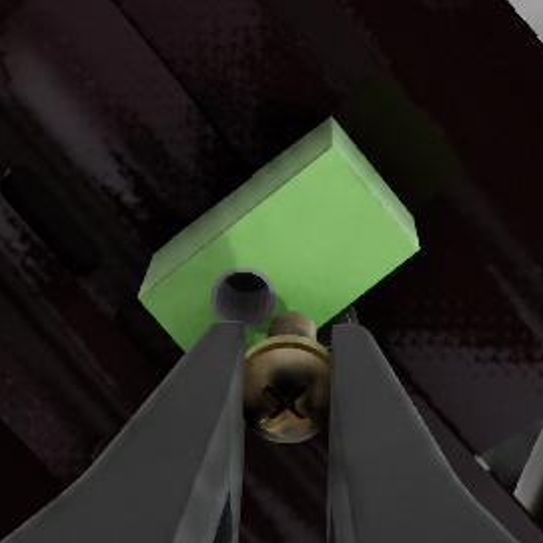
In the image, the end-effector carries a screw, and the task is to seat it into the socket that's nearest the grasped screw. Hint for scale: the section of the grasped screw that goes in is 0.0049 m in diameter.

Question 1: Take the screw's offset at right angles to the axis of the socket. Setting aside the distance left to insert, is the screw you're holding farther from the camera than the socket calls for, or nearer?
Farther
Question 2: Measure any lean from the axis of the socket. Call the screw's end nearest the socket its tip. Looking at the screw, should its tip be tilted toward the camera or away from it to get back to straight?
away
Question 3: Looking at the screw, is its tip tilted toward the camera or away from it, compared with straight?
toward
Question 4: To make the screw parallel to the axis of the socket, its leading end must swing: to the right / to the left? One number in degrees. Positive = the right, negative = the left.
0
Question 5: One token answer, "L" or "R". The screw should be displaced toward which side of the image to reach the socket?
L
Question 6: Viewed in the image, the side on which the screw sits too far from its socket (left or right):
Right
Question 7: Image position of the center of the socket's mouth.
(243, 298)
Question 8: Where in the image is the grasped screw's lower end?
(292, 330)
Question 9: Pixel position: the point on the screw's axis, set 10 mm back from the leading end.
(287, 388)
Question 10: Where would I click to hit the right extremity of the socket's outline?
(271, 300)
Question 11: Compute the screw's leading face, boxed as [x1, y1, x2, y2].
[268, 308, 316, 351]
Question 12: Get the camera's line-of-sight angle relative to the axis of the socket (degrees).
24 degrees
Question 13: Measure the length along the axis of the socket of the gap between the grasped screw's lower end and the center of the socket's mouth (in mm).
2.9 mm
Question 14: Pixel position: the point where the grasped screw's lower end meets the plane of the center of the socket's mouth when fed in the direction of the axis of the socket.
(293, 318)
